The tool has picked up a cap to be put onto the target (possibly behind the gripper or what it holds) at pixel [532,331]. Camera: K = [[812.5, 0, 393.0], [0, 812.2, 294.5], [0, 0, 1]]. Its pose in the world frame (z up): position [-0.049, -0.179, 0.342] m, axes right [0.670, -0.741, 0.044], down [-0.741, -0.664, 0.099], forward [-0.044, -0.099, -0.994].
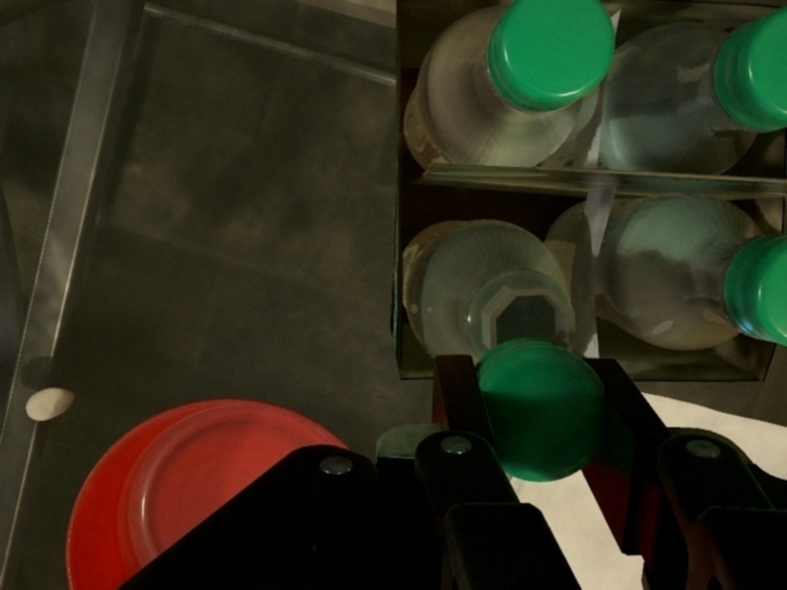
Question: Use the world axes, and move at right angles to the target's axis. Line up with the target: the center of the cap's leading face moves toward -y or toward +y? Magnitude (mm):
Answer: 4.2 mm +y

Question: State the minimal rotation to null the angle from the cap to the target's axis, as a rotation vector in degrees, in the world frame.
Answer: [3, -1, 0]

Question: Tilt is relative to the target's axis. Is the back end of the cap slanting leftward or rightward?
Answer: It slants leftward.

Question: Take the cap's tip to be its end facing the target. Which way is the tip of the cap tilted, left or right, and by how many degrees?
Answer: Right, 2 degrees

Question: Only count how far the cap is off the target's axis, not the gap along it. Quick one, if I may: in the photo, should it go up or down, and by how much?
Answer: Up, 11.4 mm

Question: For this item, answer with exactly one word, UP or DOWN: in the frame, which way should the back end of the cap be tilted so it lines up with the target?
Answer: DOWN

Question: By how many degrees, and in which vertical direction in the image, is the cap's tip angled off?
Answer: 2° down

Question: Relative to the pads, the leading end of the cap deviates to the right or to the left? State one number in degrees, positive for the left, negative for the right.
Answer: -1

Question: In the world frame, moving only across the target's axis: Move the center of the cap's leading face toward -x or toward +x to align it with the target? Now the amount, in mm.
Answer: 11.6 mm +x
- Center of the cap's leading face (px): (526, 399)
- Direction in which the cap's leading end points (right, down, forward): [-0.01, -0.06, 1.00]
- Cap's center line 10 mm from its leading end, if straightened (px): (537, 411)
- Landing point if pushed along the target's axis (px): (511, 382)
